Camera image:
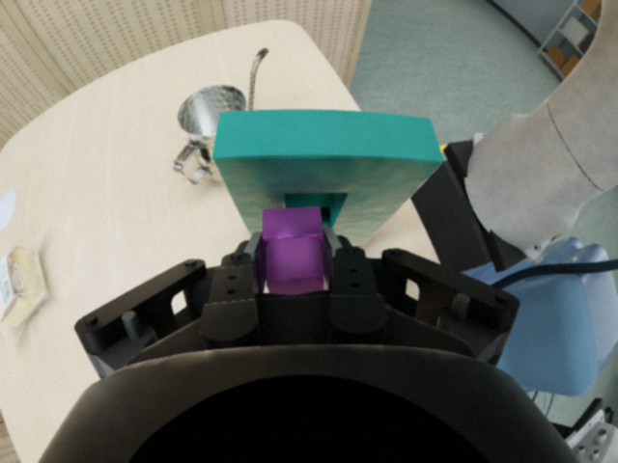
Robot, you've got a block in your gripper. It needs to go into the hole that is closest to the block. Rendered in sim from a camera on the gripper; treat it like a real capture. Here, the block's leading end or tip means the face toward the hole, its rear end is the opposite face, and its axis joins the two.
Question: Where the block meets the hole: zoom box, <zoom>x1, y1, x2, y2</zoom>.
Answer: <zoom>130, 110, 350, 330</zoom>
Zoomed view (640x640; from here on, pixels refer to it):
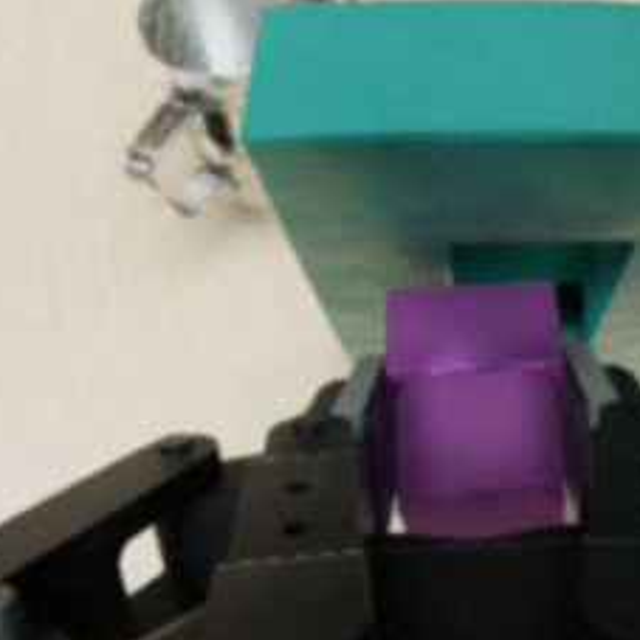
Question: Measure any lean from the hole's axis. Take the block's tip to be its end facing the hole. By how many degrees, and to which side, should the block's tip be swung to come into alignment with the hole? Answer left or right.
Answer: 2 degrees, right
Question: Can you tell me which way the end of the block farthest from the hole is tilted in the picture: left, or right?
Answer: Right
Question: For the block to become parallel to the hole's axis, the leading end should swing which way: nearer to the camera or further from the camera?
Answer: Nearer
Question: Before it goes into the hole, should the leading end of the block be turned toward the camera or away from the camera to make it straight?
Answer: toward
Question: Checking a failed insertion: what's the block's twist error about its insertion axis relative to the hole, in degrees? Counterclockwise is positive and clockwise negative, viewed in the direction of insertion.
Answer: 2°
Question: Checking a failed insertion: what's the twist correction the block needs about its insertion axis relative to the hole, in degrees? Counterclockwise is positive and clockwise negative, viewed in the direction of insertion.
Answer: -2°
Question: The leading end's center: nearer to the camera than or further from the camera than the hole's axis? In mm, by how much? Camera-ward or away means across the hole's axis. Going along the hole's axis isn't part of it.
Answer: 3 mm nearer
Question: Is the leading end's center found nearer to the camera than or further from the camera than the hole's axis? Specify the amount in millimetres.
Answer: 3 mm nearer
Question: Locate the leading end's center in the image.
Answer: (476, 371)
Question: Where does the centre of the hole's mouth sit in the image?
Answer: (529, 307)
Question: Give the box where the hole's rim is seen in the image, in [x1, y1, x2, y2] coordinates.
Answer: [445, 241, 637, 354]
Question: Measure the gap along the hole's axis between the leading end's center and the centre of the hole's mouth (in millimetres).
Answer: 15
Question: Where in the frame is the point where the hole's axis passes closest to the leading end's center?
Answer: (532, 373)
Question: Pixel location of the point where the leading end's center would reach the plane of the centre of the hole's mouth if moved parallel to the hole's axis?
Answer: (474, 305)
